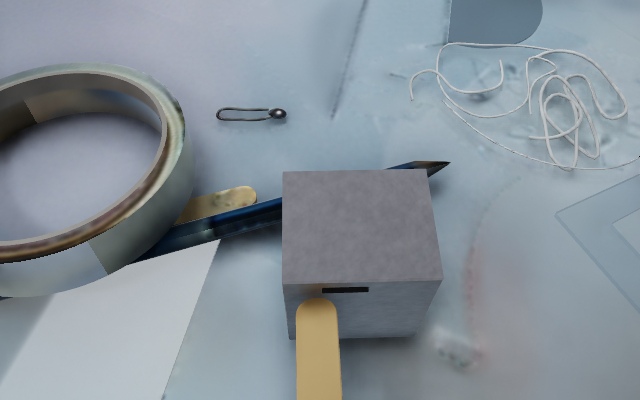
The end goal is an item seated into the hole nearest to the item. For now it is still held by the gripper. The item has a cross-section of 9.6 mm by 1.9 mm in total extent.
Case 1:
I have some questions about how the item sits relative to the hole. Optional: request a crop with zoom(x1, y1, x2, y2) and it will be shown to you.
zoom(210, 220, 390, 400)
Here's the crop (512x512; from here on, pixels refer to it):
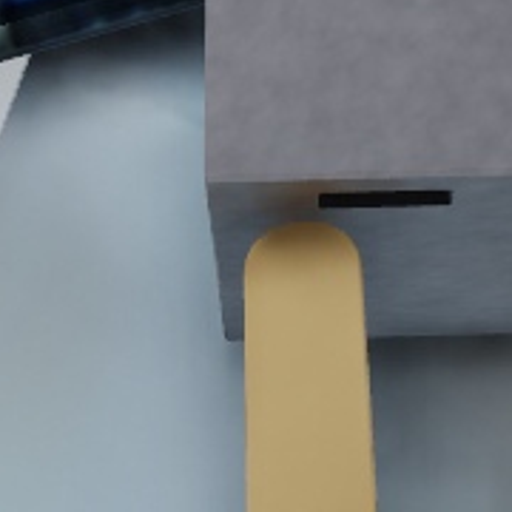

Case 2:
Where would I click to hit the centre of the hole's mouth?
[385, 199]

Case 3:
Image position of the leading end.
[301, 226]

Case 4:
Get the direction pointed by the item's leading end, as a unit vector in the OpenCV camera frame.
[-0.04, -0.79, 0.62]

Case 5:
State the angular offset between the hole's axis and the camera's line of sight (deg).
67

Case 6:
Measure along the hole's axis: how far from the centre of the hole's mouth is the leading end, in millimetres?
0.9 mm

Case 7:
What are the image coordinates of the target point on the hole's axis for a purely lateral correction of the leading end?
[386, 209]

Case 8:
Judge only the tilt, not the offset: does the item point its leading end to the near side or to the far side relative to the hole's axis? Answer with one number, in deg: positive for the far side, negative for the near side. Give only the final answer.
6

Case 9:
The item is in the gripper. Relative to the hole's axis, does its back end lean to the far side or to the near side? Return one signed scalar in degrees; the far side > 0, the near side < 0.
-6

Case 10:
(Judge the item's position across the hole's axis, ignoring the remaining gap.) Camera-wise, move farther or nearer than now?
Nearer

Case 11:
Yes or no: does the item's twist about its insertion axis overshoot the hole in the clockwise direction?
No
